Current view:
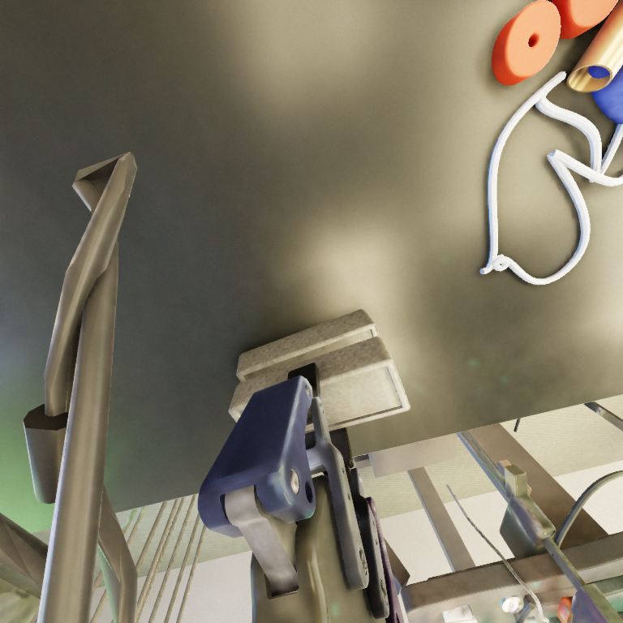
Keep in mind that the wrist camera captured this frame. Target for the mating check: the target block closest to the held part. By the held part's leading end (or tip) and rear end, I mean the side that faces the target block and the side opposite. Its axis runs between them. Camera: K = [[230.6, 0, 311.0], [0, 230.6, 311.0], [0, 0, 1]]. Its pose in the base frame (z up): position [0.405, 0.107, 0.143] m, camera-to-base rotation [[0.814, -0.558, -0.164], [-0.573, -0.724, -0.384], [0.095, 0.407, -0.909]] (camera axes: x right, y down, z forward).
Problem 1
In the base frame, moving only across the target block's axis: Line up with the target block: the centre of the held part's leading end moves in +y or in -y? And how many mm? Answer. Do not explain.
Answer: +y, 2.3 mm
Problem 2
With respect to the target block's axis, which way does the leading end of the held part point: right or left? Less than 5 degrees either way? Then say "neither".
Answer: Right
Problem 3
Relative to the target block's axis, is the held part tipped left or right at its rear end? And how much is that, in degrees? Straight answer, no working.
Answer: Left, 8 degrees
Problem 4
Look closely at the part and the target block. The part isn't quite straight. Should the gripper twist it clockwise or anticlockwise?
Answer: clockwise
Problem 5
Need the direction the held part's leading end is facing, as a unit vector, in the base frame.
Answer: [0.12, -0.08, -0.99]
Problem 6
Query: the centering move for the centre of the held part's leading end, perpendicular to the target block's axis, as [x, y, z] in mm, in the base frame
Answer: [1.6, 2.3, 0.0]
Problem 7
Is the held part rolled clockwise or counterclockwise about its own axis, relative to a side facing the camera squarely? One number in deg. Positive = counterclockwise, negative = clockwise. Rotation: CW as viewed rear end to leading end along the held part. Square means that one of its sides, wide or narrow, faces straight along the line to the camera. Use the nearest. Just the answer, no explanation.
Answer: 26
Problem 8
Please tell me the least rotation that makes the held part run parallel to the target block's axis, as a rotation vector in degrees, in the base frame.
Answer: [5, 7, 0]
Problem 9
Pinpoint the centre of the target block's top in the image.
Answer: [313, 370]
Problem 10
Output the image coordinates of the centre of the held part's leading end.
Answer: [315, 381]
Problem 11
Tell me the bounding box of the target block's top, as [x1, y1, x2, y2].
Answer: [234, 321, 388, 411]
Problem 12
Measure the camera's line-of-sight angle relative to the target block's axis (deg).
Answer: 39 degrees
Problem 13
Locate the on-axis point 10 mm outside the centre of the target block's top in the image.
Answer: [315, 377]
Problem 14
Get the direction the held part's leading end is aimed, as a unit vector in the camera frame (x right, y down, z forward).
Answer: [0.05, -0.41, 0.91]
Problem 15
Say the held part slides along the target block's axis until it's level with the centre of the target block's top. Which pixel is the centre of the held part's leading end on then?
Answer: [313, 372]
